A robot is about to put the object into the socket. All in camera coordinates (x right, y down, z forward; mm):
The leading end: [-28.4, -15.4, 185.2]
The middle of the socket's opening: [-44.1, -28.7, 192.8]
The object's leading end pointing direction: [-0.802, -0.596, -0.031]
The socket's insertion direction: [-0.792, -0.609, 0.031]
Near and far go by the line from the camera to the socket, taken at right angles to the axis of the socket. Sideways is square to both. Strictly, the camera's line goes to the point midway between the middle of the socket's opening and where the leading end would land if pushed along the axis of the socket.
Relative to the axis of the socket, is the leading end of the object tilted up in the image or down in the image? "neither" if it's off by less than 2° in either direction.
neither
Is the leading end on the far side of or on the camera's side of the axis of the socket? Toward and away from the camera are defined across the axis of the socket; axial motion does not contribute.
camera's side
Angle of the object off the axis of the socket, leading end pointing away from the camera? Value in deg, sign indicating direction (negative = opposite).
-4
